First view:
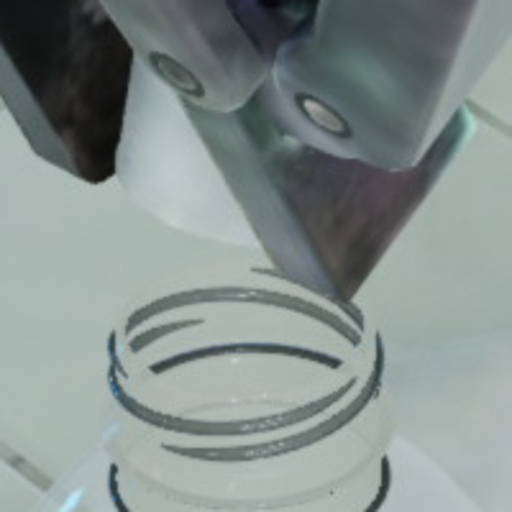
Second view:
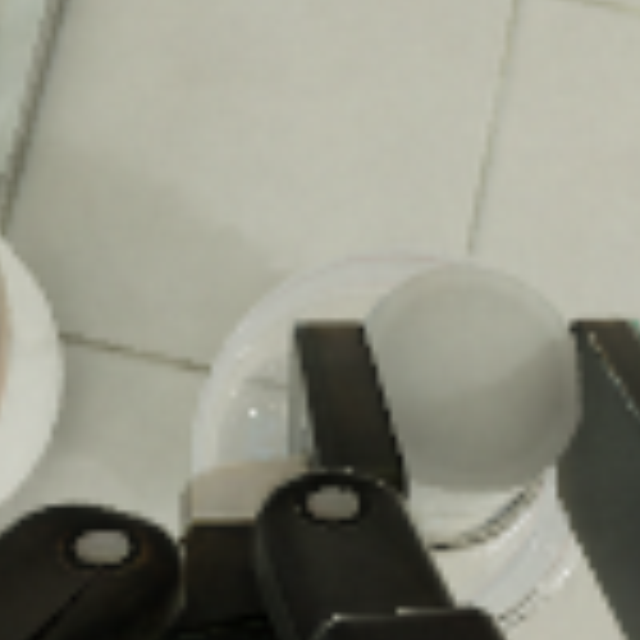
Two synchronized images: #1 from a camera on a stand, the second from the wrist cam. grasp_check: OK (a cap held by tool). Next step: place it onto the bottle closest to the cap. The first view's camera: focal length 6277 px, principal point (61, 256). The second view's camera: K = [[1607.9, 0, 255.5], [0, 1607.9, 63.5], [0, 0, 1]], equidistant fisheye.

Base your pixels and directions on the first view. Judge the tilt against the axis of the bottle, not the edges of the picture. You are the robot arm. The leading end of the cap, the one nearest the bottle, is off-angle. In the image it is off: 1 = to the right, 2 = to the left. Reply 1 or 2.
2
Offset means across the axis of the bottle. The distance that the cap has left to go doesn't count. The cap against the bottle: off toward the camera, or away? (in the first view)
away
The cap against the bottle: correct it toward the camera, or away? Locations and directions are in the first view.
toward the camera
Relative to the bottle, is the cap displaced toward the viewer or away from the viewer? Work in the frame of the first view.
Away from the viewer
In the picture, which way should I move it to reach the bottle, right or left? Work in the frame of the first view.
left
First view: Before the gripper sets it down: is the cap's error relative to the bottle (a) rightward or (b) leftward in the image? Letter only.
a
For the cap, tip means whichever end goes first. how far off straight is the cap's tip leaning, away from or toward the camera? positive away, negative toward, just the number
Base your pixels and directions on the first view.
-5°
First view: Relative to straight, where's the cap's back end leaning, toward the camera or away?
It's leaning away from the camera.
